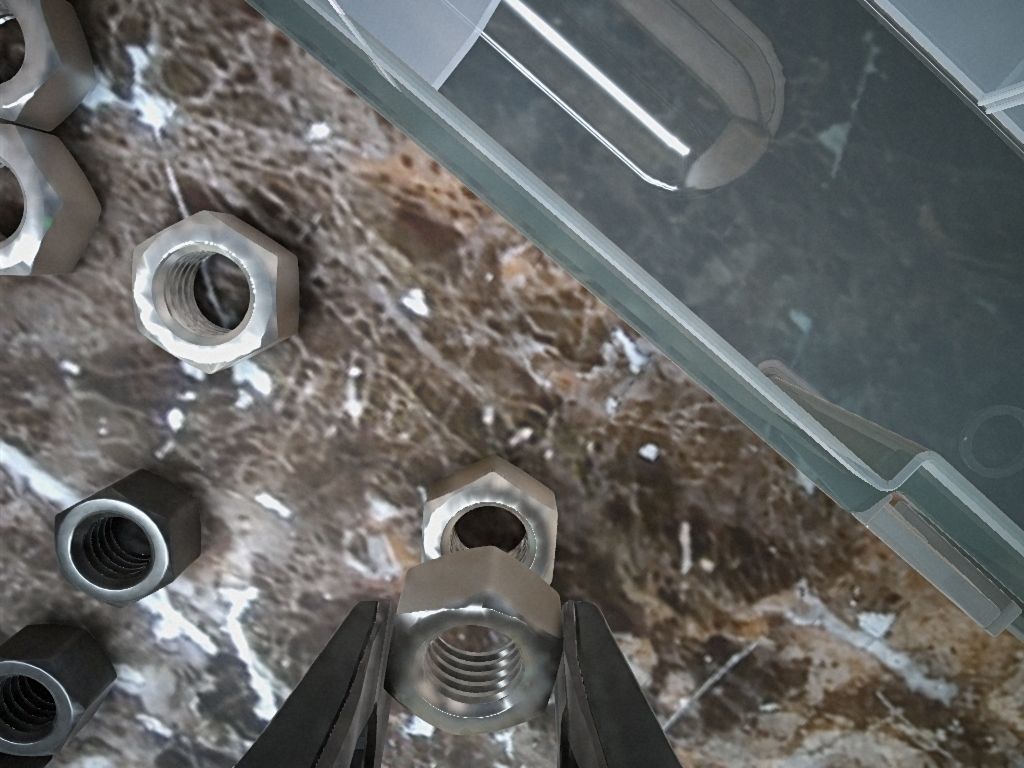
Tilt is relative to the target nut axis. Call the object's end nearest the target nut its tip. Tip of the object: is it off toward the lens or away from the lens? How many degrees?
Toward the lens, 10°
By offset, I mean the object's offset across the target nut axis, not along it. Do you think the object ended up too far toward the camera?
No
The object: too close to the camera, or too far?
Too far
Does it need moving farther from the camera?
No.
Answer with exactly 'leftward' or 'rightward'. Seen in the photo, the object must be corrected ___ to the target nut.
rightward
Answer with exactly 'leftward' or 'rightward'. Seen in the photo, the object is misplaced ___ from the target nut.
leftward
